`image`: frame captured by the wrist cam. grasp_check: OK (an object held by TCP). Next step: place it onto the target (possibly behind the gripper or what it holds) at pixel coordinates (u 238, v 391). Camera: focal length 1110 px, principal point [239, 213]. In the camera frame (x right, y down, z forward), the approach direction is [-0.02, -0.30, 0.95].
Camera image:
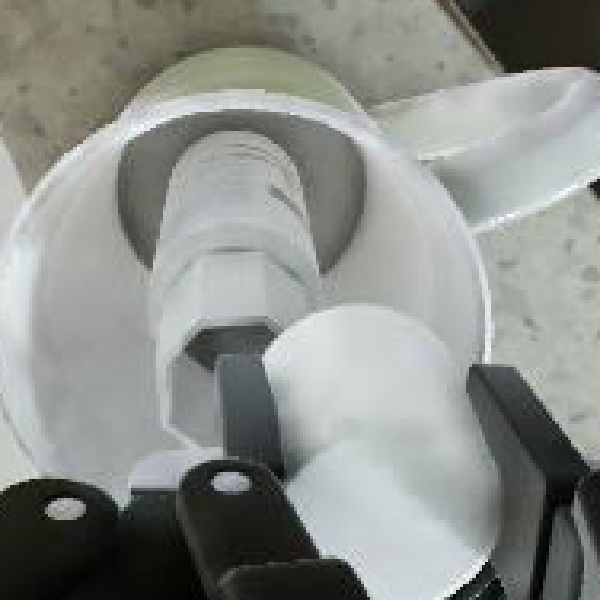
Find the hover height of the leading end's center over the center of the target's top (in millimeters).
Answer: 4
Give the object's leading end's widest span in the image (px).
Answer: 209
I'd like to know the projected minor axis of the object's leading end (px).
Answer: 181
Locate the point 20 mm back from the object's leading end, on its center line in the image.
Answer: [371, 463]
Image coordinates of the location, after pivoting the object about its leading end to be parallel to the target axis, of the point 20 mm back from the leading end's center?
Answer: [368, 457]
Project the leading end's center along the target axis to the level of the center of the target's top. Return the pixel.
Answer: [349, 383]
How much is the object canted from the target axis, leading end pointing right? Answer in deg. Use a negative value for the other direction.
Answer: -1
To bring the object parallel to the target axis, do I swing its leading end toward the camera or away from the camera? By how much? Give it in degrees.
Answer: 3° away
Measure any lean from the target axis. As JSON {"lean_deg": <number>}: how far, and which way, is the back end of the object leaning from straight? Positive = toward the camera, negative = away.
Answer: {"lean_deg": -3}
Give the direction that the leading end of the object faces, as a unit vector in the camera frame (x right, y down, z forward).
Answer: [-0.04, -0.34, 0.94]
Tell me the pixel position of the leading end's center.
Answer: [352, 395]
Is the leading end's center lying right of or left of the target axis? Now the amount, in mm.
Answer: 19 mm right
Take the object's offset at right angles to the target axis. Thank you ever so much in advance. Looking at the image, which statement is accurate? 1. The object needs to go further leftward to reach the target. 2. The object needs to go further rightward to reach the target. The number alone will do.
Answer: 1
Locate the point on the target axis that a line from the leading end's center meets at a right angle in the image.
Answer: [238, 403]
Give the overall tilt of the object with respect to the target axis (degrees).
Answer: 3
